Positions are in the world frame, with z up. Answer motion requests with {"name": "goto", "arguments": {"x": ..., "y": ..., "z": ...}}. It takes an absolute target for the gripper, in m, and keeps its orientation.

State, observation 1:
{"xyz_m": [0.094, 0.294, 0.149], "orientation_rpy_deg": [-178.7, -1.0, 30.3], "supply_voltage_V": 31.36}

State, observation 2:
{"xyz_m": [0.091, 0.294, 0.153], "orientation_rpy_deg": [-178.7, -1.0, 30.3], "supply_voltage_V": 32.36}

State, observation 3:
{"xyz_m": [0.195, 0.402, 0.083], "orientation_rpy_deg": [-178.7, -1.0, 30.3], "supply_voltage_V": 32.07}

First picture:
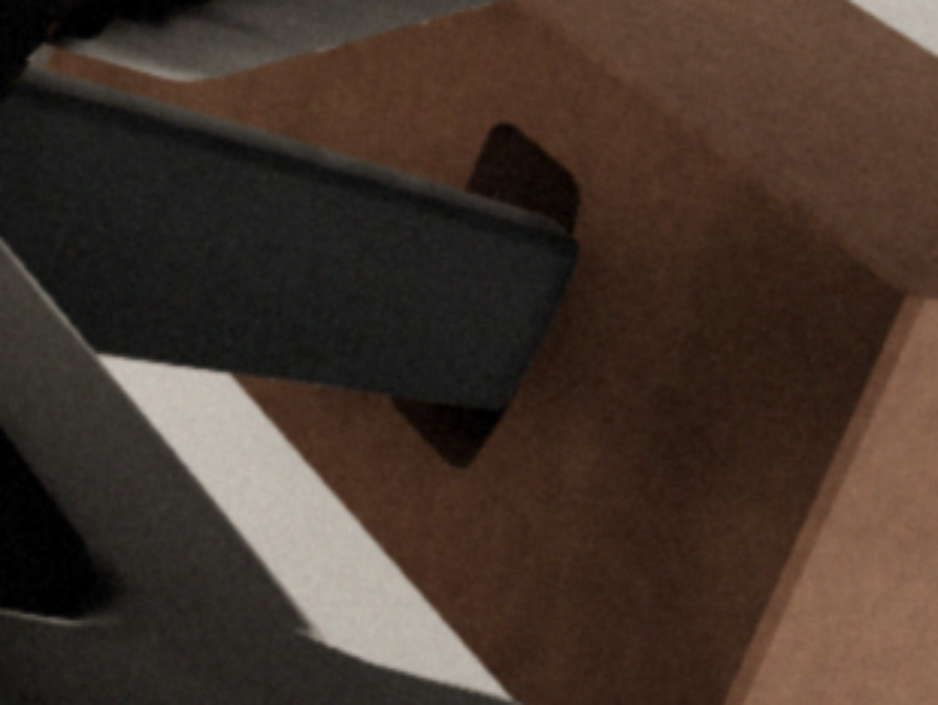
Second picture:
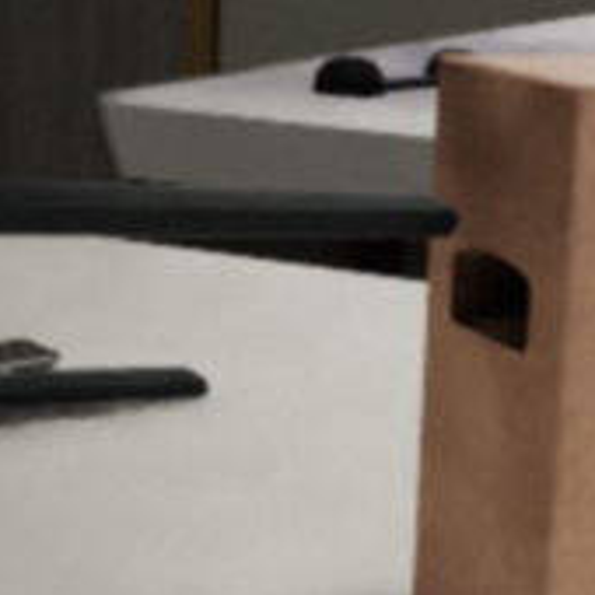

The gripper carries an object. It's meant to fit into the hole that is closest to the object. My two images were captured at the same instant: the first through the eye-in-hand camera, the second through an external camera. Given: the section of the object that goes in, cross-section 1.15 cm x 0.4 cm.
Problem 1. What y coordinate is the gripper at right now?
0.402 m
